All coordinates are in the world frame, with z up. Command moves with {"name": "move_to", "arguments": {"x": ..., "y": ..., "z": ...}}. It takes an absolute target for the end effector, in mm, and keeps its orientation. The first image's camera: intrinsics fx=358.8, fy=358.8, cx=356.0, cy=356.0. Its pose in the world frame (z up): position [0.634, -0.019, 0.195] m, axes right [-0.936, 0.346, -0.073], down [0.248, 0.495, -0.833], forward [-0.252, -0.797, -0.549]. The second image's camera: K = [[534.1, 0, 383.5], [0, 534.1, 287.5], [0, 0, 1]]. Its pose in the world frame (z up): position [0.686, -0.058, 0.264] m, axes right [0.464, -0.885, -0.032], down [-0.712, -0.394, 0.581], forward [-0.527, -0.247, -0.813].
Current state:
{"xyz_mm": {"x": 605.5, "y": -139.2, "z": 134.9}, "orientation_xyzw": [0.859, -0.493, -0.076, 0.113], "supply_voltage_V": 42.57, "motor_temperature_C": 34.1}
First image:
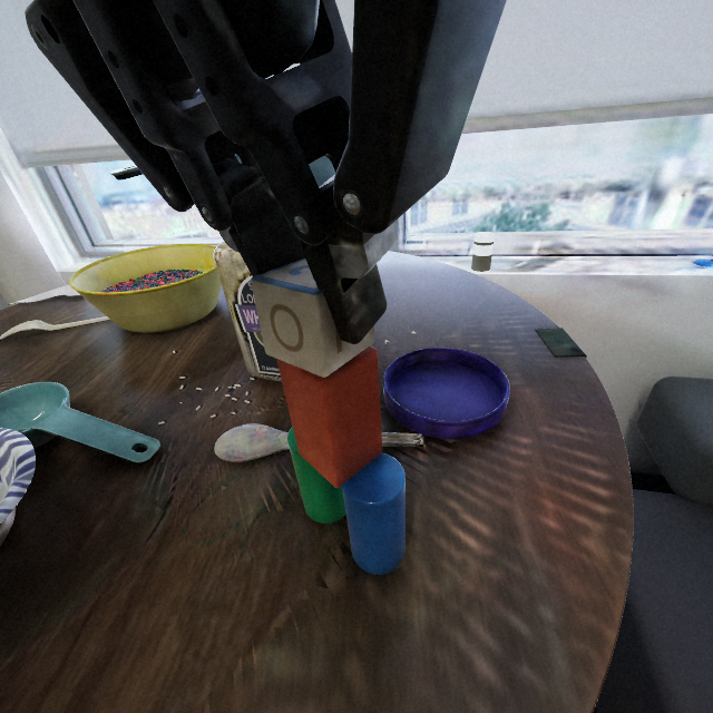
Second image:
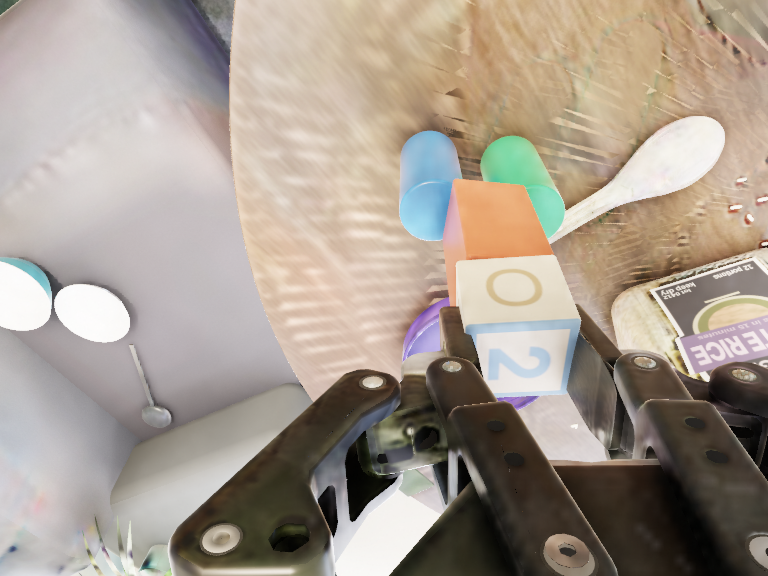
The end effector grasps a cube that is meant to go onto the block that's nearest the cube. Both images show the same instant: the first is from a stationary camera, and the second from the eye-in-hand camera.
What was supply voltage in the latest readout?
42.57 V
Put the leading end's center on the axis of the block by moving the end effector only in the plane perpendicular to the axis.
{"name": "move_to", "arguments": {"x": 603.4, "y": -141.2, "z": 134.9}}
